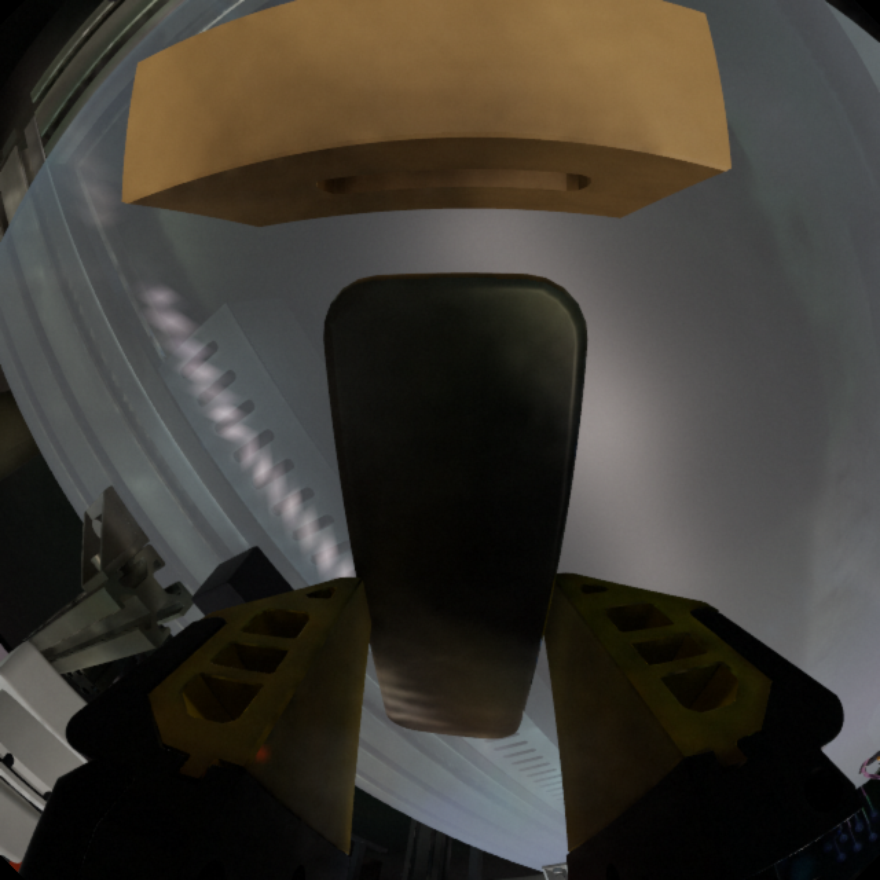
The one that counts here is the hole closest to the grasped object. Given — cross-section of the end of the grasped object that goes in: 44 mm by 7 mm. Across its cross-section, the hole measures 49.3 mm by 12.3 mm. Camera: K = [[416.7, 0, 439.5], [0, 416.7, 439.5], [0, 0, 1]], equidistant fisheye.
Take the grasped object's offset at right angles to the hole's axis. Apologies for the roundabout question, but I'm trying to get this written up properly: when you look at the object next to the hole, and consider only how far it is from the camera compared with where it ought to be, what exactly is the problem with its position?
It's too close to the camera

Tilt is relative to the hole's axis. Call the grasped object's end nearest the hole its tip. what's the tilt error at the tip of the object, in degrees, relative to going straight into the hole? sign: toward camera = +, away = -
+4°
